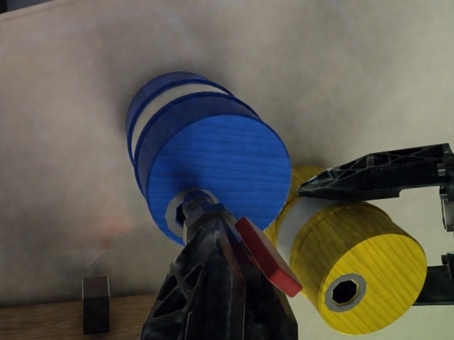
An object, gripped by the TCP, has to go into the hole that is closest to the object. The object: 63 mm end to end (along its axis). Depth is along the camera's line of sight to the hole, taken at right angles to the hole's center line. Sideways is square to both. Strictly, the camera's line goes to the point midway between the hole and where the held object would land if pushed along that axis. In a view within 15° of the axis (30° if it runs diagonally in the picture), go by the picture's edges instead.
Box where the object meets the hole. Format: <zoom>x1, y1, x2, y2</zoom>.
<zoom>150, 140, 250, 240</zoom>
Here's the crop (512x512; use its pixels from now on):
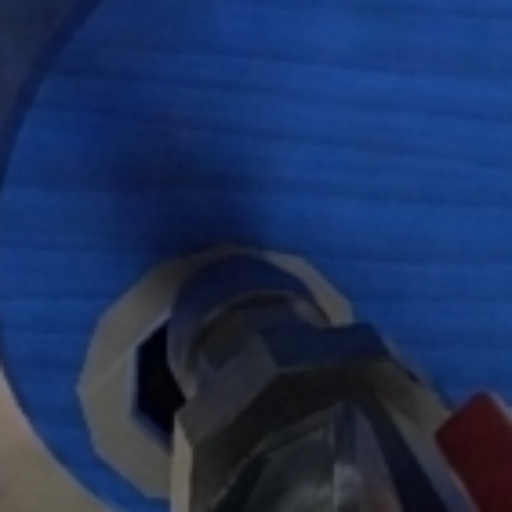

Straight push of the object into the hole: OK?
No. Tilt the object's tail end 6° closer to the camera, pivoting on its leading end. Shift the object 2.9 mm left and 6.3 mm farther from the camera. Then guide it straight in.
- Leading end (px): [230, 308]
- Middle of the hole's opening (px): [223, 378]
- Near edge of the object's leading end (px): [204, 257]
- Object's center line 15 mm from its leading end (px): [288, 413]
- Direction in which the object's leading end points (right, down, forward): [-0.33, -0.44, 0.84]
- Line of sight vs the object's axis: 34°
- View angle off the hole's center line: 30°
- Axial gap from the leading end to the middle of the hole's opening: 2.2 mm
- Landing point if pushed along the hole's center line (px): [224, 296]
